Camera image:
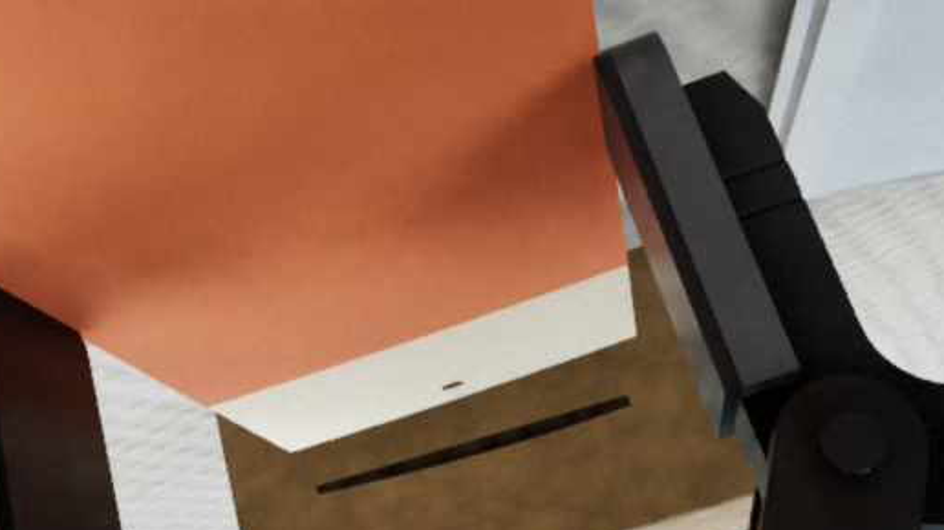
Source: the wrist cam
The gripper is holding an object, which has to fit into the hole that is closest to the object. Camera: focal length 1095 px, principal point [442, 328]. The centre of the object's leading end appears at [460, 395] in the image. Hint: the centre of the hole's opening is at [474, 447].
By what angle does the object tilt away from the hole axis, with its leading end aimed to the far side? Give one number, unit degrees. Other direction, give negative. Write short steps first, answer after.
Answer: Leading end at [460, 395]
50 mm back along its center line: [393, 312]
If it were straight, that would be at [433, 282]
The difference has a component of 17.4 px to the near side
At about 6.39 px/mm, that's 17.4 / 6.39 = 2.7 mm
Its back end leans asin(2.7 / 50) = 3° that way, so its leading end points to the far side
So: 3

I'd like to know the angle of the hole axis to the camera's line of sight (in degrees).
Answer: 16°

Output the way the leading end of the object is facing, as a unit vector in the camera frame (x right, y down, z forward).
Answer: [0.21, 0.29, 0.93]

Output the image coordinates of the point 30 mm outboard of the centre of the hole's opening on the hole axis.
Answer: [463, 404]

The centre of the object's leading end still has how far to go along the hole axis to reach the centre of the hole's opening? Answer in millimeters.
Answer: 36.0 mm

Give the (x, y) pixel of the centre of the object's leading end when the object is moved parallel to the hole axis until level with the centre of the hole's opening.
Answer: [473, 448]
